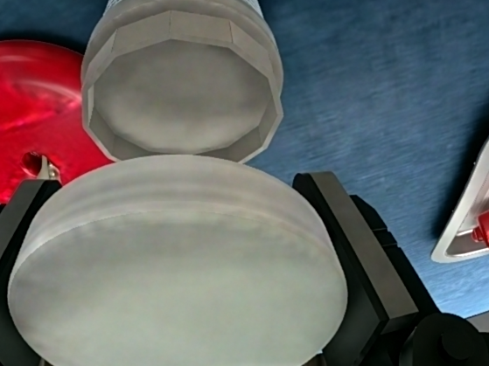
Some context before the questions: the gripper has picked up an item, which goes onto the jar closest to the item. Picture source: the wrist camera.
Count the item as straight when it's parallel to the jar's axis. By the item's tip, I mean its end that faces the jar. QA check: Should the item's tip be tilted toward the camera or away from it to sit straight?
The tip should be tilted 18.2° toward the camera.

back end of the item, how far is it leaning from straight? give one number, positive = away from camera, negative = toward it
-18.2°
